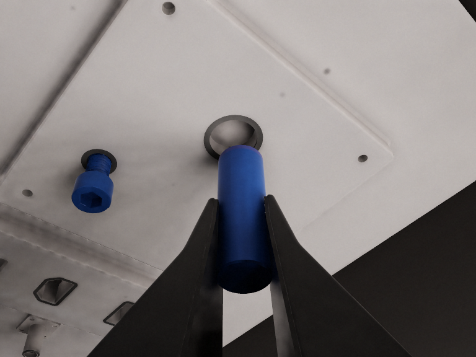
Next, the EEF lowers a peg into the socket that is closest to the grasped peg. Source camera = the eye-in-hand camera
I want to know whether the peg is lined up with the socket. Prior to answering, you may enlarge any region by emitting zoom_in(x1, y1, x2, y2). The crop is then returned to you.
zoom_in(160, 110, 370, 320)
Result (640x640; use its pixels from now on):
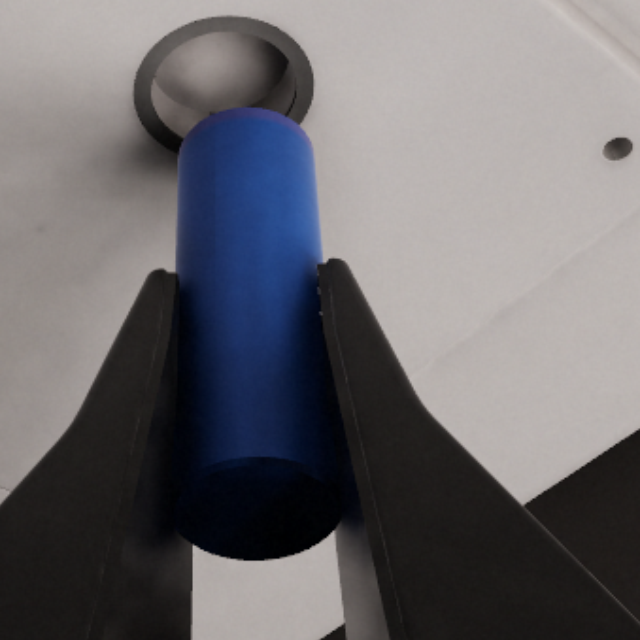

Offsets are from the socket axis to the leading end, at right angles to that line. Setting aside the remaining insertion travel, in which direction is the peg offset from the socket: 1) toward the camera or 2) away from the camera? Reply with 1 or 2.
2

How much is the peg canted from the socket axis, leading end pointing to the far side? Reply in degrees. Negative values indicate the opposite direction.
-1

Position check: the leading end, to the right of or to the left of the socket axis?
right

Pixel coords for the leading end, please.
(246, 157)

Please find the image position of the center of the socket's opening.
(224, 92)

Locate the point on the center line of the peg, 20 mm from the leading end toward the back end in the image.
(249, 281)

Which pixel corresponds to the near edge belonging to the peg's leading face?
(239, 104)

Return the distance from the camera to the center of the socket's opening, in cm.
16.0 cm

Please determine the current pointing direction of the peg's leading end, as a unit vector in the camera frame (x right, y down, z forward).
[-0.01, -0.68, 0.73]

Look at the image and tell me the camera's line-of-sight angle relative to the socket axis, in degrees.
37

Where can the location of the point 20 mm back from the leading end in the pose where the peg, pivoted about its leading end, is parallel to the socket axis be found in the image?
(263, 278)

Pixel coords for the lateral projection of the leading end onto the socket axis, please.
(228, 125)

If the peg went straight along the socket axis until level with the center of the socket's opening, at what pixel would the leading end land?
(241, 124)
